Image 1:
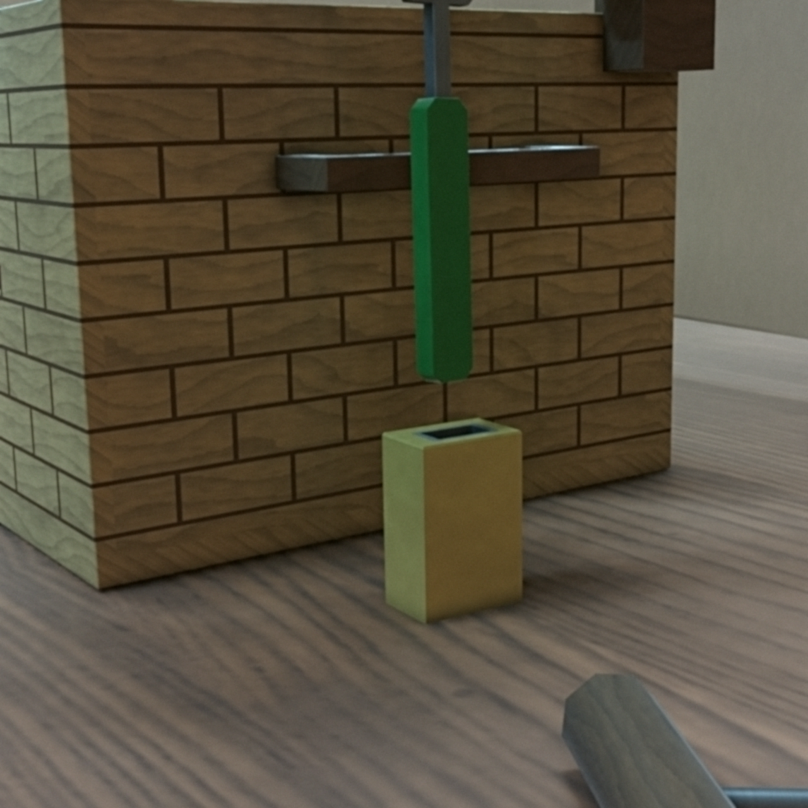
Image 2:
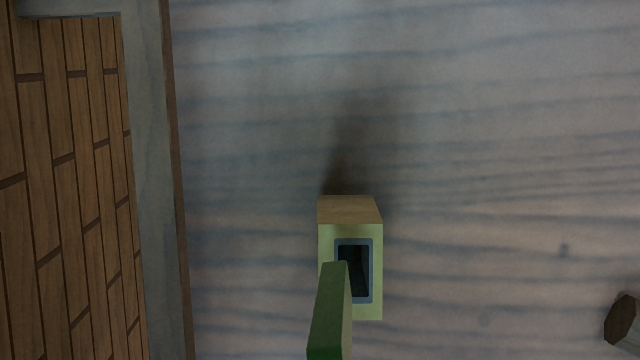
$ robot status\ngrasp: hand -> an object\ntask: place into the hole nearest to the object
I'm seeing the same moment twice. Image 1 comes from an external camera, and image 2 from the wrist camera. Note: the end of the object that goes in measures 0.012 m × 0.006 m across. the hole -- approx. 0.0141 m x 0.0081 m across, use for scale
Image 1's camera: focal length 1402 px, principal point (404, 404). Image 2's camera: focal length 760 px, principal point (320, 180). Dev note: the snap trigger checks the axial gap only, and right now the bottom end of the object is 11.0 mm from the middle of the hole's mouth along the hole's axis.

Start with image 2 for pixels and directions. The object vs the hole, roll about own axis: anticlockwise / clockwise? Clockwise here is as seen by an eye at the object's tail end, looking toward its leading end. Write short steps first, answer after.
Across its leading end, its midline runs from (325, 283) to (349, 280)
Matched to the hole, that would run from (325, 282) to (349, 282)
So it's rolled about 7° anticlockwise
Final answer: anticlockwise

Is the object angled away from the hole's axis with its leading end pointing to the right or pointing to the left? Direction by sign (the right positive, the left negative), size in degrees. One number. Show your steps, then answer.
Leading end at (337, 282)
30 mm back along its center line: (333, 322)
If it were straight, that would be at (341, 325)
The difference has a component of 7.2 px to the left
At about 4.86 px/mm, that's 7.2 / 4.86 = 1.5 mm
Its tail end leans asin(1.5 / 30) = 3° that way, so its leading end points to the right
Final answer: +3

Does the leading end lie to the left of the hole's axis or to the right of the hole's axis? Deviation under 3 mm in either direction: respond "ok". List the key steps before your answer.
Leading end at (337, 282), hole at (353, 271)
Gap along the axis ≈ 11.0 mm
Pushed straight in, it lands at (336, 269)
Its miss has a component of 16.8 px to the left
Scale that way ≈ 3.86 px/mm
Offset = 16.8 / 3.86 = 4.4 mm
Final answer: left

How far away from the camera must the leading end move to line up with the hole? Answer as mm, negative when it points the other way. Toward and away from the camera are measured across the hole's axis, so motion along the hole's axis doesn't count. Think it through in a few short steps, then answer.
Image 2: leading end at (337, 282), hole at (353, 271)
Image 1: leading end at (445, 380), hole at (455, 432)
Let g be the gap along the axis, d the offset away from image 2's camera, and s the offset to the right in image 2
s ≈ -4.4 mm
In image 2 it looks 2.1 mm out along the axis: 0.28 g + 0.96 d + 0.04 s = 2.1
In image 1 it looks 11.6 mm out along the axis: 0.98 g - 0.15 d - 0.17 s = 11.6
Solving: g = 10.9 mm, d = -0.8 mm
Final answer: +0.8

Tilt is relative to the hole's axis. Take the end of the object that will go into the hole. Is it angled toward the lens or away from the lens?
Away from the lens

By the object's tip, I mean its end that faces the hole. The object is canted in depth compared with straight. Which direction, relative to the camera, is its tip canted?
Away from the camera

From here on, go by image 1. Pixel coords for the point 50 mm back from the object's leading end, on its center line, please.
(439, 154)

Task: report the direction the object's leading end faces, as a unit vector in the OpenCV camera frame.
[0.03, 0.99, 0.15]

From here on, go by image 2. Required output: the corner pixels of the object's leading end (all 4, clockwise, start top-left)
(322, 264), (347, 261), (352, 300), (328, 303)

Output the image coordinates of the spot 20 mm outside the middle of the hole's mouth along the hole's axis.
(357, 295)

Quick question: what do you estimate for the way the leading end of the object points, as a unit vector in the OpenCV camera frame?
[0.05, -0.14, 0.99]

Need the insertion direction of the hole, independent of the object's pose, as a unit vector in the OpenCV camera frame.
[0.00, -0.16, 0.99]

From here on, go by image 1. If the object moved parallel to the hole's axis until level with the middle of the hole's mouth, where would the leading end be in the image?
(446, 428)
